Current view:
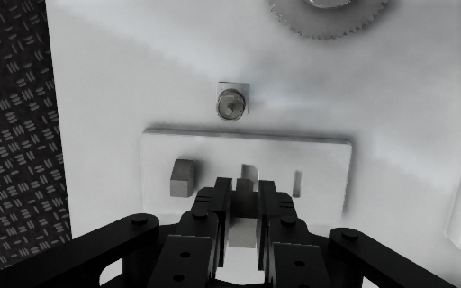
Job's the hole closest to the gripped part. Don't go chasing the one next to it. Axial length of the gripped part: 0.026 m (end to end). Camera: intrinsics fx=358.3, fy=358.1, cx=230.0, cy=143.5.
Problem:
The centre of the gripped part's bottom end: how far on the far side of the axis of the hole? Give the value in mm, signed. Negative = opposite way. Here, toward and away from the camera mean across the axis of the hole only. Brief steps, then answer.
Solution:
Leading end at (244, 190), hole at (249, 180)
Gap along the axis ≈ 25.4 mm
Pushed straight in, it lands at (246, 171)
Its miss has a component of 8.6 px closer to the camera
Scale that way ≈ 1.63 px/mm
Offset = 8.6 / 1.63 = 5.3 mm
Final answer: -5.3
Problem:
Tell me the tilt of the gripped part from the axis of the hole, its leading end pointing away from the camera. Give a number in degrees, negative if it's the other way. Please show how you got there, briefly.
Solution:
If it were straight, the gripped part would be seen about 26° from end-on
It's seen about 46° from end-on
Its back end leans 46 - 26 = 20° farther from the camera, so its leading end points closer to the camera
Final answer: -20
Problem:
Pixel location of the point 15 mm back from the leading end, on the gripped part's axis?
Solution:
(243, 214)
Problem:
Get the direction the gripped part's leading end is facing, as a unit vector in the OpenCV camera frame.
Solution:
[0.07, -0.63, 0.78]
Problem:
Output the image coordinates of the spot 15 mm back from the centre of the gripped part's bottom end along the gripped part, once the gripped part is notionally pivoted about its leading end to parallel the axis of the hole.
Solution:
(243, 205)
